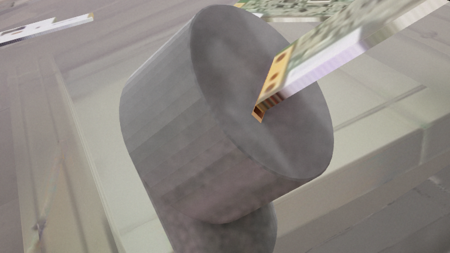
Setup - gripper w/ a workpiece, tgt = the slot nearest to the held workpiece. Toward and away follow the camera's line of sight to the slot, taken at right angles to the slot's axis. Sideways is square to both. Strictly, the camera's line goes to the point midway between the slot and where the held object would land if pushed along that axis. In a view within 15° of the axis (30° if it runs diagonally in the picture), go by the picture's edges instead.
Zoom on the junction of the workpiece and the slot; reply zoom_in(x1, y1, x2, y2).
zoom_in(220, 0, 430, 210)
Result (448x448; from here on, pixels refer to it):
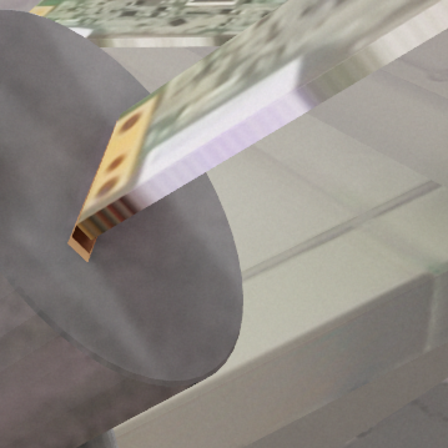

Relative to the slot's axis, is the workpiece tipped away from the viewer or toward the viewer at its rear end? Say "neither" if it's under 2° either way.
neither

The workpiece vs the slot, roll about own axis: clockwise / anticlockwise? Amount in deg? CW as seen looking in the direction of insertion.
1° anticlockwise

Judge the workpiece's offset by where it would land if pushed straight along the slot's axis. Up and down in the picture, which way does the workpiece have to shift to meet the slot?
Down

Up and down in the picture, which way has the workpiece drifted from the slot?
Up

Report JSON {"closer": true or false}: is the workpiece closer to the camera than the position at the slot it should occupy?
{"closer": false}

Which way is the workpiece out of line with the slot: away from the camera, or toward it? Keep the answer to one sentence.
It is out of line away from the camera.

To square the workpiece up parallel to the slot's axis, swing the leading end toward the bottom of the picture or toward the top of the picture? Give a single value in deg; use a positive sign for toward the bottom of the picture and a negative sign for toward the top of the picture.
3

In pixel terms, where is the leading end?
(105, 174)

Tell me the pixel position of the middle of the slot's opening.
(103, 186)

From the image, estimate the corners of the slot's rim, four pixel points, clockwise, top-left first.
(115, 126), (131, 142), (89, 253), (71, 236)

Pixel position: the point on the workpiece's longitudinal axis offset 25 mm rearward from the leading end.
(213, 105)

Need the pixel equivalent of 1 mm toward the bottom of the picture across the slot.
5.5

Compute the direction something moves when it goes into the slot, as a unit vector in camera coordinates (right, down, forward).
[-0.65, 0.46, 0.60]

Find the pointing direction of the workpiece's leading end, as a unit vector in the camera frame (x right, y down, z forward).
[-0.69, 0.42, 0.59]

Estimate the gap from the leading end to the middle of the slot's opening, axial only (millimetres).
1

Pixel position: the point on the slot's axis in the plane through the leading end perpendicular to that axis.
(108, 182)

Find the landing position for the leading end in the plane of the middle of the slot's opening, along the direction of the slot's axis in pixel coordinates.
(100, 177)

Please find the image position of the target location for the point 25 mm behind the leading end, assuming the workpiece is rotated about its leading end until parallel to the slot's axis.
(209, 99)
